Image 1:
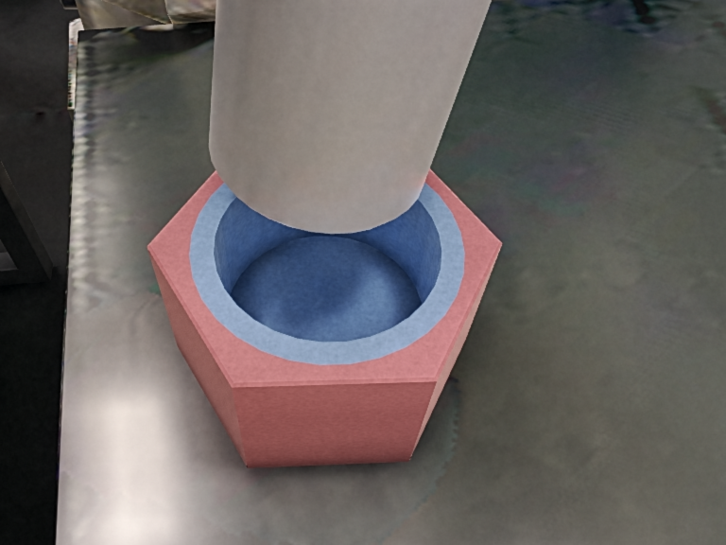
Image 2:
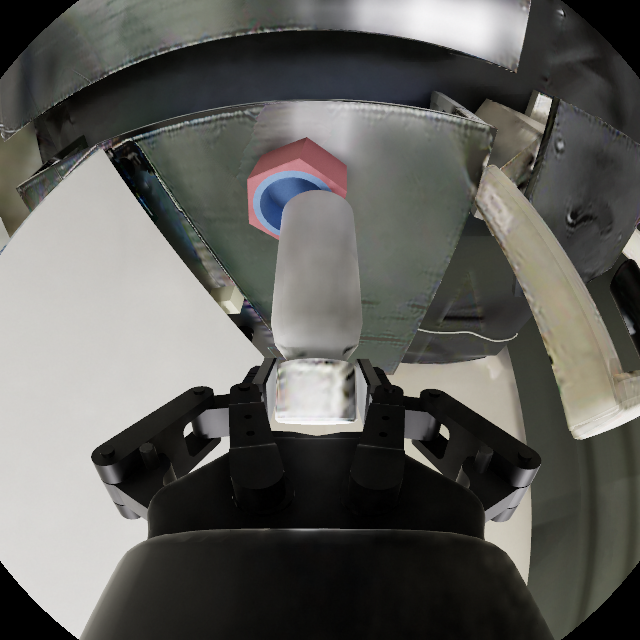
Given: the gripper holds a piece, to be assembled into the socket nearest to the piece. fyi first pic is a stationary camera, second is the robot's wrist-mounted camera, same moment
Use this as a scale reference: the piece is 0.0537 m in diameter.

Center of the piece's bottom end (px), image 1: (317, 162)
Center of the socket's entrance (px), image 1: (329, 243)
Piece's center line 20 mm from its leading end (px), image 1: (331, 95)
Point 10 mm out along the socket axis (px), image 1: (330, 216)
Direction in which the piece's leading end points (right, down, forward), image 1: [-0.21, 0.66, 0.73]
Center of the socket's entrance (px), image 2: (294, 207)
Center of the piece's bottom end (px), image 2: (317, 214)
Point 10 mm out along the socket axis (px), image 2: (292, 214)
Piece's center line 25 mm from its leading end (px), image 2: (317, 238)
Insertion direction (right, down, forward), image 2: [0.07, -0.84, 0.54]
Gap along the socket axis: 8 mm
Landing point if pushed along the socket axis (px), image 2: (318, 208)
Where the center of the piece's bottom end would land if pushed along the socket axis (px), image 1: (317, 186)
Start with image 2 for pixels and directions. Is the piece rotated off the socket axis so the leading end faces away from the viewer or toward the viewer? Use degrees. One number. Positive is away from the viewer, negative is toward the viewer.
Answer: -8
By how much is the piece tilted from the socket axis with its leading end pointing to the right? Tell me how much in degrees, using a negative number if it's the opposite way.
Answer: -6
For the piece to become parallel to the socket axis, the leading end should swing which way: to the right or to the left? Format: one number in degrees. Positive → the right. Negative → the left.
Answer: 6
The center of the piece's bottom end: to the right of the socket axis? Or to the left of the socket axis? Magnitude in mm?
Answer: Right, 19 mm
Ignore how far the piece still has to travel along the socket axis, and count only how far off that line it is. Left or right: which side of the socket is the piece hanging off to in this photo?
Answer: right
